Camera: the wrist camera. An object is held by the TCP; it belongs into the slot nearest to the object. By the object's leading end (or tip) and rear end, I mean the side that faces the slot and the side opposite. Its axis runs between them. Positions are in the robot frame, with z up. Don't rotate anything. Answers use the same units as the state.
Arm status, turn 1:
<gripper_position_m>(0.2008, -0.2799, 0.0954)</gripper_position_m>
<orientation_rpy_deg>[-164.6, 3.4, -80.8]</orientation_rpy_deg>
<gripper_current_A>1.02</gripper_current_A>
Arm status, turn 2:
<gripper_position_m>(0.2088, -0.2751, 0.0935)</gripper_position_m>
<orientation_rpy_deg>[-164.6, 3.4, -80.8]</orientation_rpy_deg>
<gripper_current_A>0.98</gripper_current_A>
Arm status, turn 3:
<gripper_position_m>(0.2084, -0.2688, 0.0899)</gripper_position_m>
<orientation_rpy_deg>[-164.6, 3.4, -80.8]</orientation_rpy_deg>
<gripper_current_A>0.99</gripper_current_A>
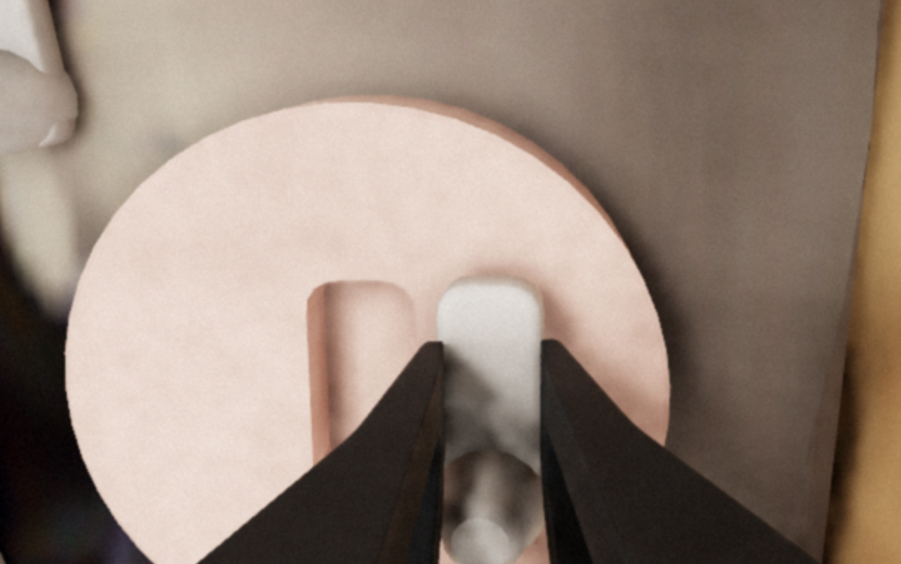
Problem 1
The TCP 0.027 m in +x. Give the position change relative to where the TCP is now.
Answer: (0.0270, 0.0000, 0.0000)
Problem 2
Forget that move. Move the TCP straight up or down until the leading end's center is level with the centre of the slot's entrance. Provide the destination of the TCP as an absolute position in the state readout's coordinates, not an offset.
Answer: (0.2084, -0.2688, 0.0841)
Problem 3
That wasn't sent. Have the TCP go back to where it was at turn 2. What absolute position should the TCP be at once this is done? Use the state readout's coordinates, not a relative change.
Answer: (0.2088, -0.2751, 0.0935)
